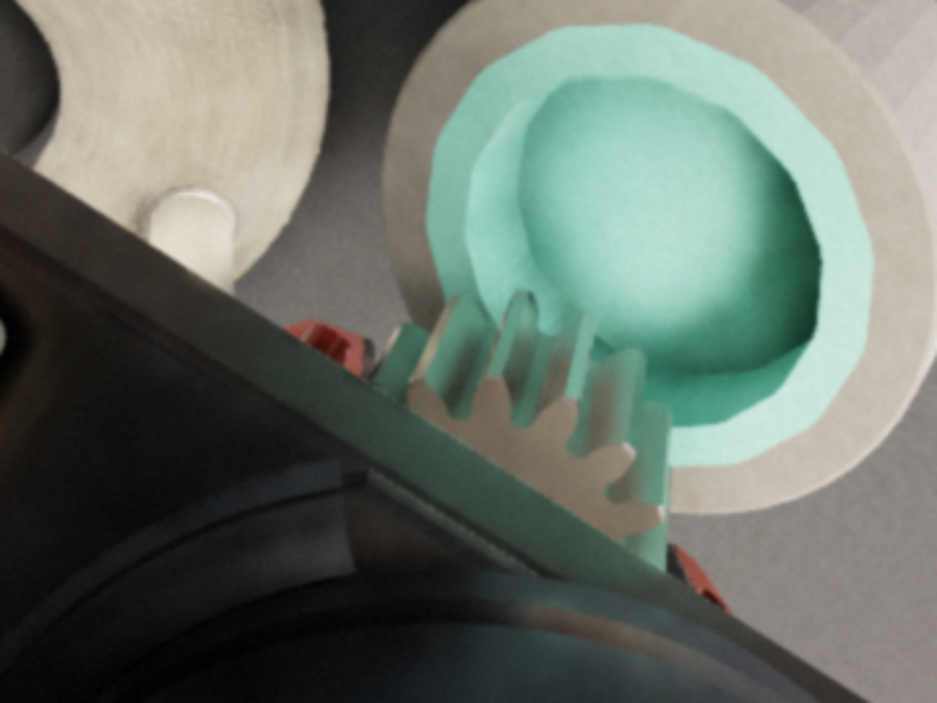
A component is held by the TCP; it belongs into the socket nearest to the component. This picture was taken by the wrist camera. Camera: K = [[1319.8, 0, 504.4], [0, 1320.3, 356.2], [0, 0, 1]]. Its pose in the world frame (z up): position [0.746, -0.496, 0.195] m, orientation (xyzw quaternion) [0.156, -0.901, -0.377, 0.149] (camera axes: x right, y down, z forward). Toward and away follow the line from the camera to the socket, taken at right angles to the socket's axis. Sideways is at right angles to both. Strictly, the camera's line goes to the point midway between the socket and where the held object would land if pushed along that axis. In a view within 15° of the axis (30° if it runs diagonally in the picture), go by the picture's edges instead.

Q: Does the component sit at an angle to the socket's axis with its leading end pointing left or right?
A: left
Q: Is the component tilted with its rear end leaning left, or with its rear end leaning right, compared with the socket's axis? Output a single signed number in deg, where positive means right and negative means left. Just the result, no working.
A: 12.5
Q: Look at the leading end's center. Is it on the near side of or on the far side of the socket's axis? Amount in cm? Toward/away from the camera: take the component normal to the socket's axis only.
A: far side, 2.66 cm
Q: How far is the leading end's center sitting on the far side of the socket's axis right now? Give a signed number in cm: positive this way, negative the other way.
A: 2.66
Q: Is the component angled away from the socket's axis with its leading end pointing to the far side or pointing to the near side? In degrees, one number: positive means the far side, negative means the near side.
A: 15.7
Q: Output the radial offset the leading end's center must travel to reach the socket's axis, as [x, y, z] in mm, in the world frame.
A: [0.2, -26.9, -0.1]
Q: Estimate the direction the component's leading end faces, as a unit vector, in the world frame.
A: [-0.41, 0.23, -0.89]
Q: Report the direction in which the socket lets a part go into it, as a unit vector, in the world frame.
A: [-0.64, 0.00, -0.77]
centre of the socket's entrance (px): [632, 261]
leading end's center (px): [513, 435]
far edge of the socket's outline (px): [531, 370]
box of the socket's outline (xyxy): [465, 75, 820, 427]
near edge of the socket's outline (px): [754, 131]
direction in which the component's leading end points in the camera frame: [0.14, -0.42, 0.90]
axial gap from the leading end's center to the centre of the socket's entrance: 0.97 cm
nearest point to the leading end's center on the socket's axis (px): [601, 293]
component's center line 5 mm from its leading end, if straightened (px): [496, 454]
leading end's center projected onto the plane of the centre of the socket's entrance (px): [545, 401]
